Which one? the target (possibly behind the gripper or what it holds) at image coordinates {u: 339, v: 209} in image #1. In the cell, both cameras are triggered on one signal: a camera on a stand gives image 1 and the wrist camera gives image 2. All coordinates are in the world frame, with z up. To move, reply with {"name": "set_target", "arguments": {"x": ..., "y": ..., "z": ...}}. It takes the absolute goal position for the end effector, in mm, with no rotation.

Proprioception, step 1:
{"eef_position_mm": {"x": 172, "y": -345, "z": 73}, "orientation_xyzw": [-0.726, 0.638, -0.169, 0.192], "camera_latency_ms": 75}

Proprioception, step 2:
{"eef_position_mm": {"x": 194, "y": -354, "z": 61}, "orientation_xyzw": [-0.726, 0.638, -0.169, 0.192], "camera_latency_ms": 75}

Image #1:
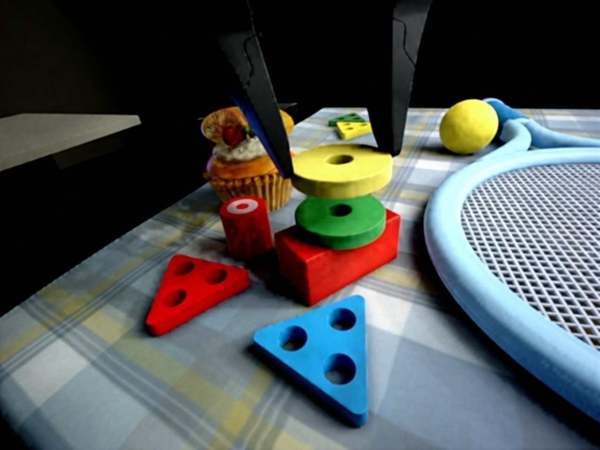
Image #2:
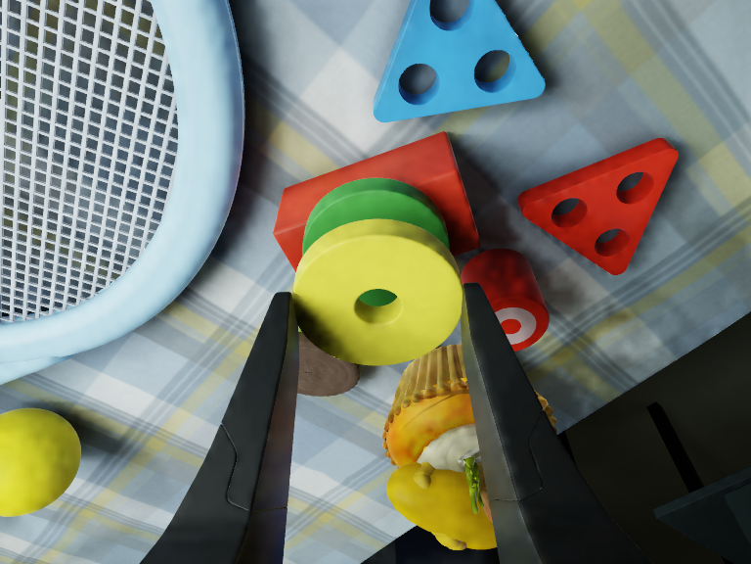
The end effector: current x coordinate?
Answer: 194 mm
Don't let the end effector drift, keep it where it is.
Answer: {"name": "set_target", "arguments": {"x": 194, "y": -354, "z": 61}}
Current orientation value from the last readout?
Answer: [-0.726, 0.638, -0.169, 0.192]
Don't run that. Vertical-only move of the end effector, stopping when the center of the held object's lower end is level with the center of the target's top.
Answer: {"name": "set_target", "arguments": {"x": 194, "y": -354, "z": 42}}
